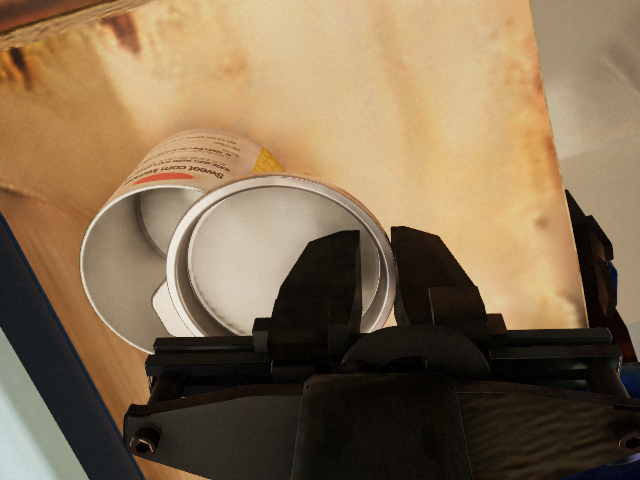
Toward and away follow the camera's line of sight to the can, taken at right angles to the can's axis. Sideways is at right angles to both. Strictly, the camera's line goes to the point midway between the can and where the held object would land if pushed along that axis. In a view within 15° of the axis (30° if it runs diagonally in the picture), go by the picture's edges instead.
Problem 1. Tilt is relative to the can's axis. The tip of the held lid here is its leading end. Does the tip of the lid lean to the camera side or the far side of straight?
It leans to the camera side, by 2°.

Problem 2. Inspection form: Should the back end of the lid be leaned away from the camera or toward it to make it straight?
The back end should be leaned 2° toward the camera.

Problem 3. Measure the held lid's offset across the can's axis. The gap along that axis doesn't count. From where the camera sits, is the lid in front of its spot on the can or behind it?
in front

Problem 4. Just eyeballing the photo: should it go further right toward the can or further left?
It should go further left.
